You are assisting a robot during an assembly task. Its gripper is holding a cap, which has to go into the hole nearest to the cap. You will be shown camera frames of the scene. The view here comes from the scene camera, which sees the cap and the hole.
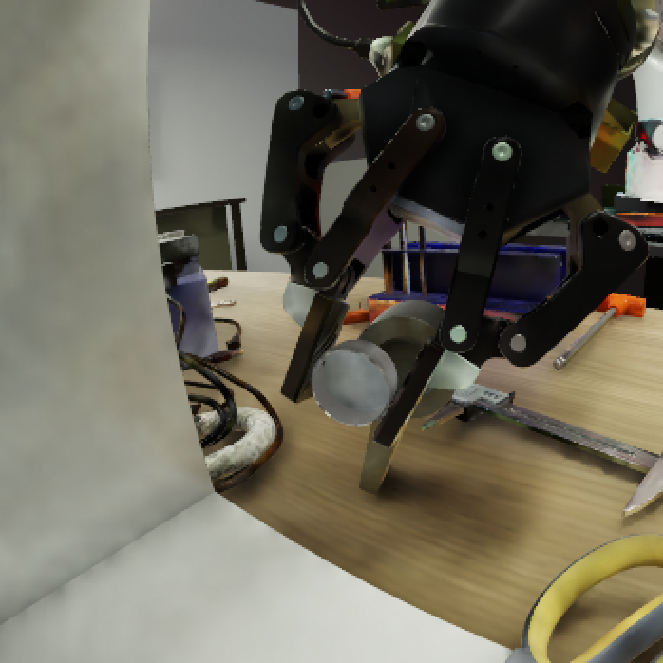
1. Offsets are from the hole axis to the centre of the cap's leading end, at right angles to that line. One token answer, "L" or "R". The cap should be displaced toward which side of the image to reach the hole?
R
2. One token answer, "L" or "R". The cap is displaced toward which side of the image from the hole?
L
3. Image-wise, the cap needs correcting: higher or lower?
Lower
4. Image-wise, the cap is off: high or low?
High
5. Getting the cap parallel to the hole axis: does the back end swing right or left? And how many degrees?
0°
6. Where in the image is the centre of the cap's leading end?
(360, 375)
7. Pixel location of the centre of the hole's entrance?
(403, 370)
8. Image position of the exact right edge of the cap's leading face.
(398, 378)
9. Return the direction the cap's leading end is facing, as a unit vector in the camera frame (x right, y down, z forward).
[0.16, -0.38, 0.91]
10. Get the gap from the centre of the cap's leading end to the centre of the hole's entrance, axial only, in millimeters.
34.2 mm
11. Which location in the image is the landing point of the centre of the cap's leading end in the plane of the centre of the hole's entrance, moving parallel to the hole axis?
(387, 343)
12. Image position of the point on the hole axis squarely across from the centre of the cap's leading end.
(379, 406)
